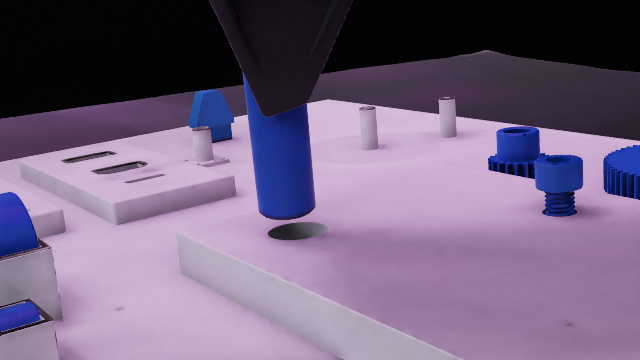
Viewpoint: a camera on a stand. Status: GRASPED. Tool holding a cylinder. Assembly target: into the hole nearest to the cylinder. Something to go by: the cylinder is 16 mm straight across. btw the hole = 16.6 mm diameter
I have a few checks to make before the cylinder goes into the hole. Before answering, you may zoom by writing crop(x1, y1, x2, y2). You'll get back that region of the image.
crop(190, 80, 420, 310)
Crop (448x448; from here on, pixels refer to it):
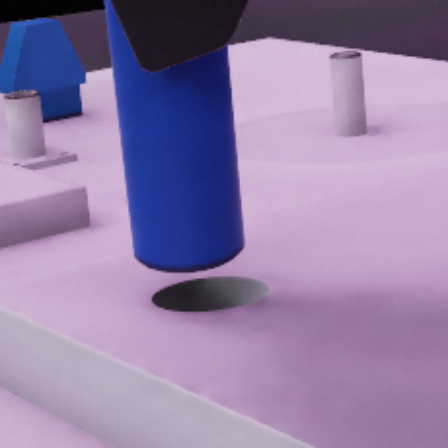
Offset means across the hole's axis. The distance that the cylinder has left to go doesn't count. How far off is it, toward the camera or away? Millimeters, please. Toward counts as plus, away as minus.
+2.9 mm
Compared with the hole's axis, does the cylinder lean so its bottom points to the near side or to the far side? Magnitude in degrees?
far side, 10 degrees
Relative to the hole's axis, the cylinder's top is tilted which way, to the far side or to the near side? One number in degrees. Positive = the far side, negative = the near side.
-10
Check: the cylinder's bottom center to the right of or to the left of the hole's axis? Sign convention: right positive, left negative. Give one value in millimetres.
-2.5
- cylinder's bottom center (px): (189, 250)
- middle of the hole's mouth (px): (210, 292)
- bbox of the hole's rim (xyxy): [152, 275, 269, 310]
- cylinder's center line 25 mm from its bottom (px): (172, 85)
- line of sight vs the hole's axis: 73 degrees
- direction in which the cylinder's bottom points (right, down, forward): [0.08, 0.91, 0.40]
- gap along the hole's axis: 7.4 mm
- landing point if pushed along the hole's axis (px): (194, 299)
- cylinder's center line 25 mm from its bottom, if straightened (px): (172, 77)
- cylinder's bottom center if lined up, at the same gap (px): (206, 243)
